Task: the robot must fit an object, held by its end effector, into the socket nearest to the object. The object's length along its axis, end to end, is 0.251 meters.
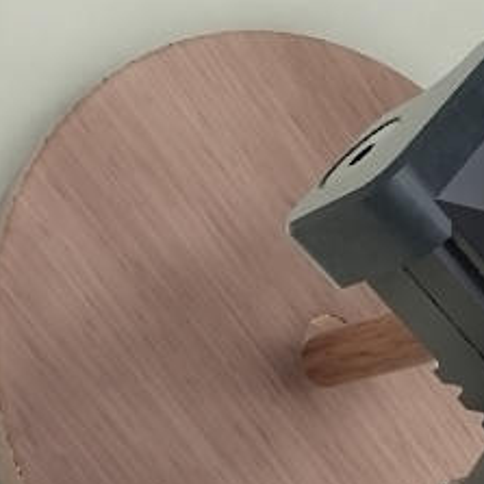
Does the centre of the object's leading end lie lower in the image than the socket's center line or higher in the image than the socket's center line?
Lower

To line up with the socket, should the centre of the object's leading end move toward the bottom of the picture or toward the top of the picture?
Up

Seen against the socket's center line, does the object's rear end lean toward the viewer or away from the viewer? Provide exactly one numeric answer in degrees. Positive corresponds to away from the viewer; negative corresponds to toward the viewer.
-1

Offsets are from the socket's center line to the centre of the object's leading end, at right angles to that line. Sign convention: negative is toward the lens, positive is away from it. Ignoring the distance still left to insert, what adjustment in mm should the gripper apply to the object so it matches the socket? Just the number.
8.2

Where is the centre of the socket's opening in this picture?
(330, 342)

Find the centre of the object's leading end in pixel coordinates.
(324, 361)

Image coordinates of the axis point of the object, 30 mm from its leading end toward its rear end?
(402, 339)

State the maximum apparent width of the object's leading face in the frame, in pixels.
56 px

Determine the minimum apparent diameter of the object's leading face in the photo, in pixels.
48 px

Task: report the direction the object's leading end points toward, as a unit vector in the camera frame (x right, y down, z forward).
[-0.60, 0.15, 0.79]

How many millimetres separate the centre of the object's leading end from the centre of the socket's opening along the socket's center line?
8.3 mm

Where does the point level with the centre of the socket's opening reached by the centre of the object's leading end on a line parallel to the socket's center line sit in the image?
(304, 366)

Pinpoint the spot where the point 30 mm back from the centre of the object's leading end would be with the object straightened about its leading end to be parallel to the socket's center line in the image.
(404, 337)
